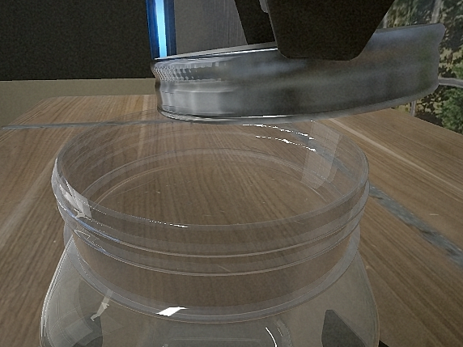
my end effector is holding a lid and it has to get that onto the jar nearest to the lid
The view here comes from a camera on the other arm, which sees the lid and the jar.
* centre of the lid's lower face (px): [284, 91]
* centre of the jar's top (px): [214, 140]
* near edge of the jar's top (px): [180, 228]
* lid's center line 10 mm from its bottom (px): [283, 59]
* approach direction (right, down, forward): [-0.02, 0.88, 0.48]
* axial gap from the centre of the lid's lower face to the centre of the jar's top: 8.0 mm
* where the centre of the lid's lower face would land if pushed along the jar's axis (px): [281, 114]
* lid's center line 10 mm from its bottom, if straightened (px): [287, 59]
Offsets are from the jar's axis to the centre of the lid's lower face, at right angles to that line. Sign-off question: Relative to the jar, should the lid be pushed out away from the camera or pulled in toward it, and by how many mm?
In toward the camera, 29.2 mm
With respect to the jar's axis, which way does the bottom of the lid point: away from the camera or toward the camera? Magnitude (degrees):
3° toward
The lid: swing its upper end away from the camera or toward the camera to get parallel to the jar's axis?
toward
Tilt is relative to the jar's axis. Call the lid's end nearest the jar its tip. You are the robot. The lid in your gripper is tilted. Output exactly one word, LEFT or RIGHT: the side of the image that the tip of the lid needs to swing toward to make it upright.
LEFT
